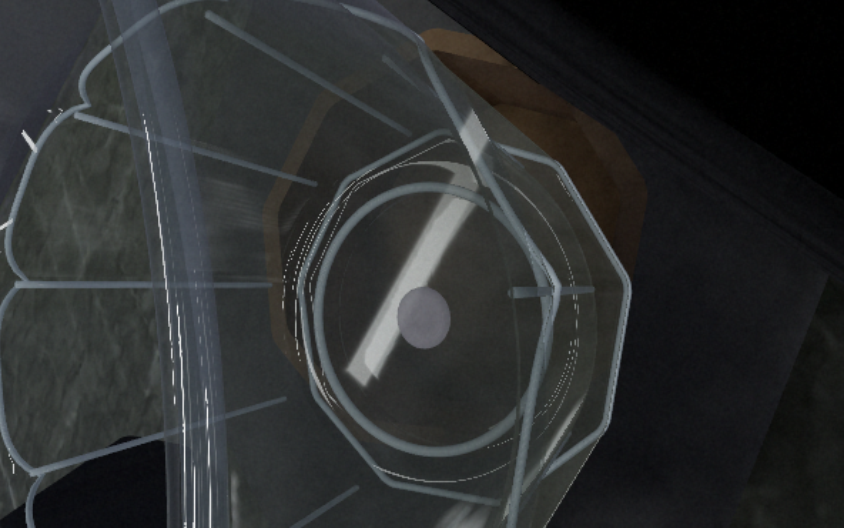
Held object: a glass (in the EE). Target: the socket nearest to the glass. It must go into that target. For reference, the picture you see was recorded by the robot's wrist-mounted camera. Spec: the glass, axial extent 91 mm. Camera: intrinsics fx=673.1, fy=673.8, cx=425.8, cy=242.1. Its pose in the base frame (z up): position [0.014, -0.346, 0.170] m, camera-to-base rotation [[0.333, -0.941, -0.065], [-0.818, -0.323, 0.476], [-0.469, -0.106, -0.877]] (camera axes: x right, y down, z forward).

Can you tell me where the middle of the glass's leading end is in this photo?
(445, 314)
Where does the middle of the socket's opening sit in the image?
(425, 237)
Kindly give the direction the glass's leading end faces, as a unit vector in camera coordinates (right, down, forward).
[0.49, 0.03, 0.87]
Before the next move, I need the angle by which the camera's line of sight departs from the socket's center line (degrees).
29
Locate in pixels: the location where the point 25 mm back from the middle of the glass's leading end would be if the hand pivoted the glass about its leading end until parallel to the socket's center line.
(366, 312)
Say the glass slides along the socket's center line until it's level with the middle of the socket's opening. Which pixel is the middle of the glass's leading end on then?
(460, 315)
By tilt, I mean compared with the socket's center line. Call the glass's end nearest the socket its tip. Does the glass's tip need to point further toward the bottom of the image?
Yes
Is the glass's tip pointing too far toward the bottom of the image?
No
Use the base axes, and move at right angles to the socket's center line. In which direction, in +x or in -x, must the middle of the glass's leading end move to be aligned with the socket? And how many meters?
0.0106 m +x
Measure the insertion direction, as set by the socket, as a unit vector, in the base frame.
[0.00, 0.00, -1.00]
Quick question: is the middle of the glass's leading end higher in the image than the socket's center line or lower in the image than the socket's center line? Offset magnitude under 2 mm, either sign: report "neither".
lower
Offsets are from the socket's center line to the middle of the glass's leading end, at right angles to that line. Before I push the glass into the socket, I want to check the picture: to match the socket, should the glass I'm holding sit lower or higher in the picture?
higher
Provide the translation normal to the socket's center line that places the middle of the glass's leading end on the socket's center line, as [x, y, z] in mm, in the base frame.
[10.6, 12.2, 0.0]
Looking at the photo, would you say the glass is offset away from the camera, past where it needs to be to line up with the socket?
No
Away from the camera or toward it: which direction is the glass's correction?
Away from the camera.
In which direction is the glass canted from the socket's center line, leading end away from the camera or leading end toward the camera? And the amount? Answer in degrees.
1° toward
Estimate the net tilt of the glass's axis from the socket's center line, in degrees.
4
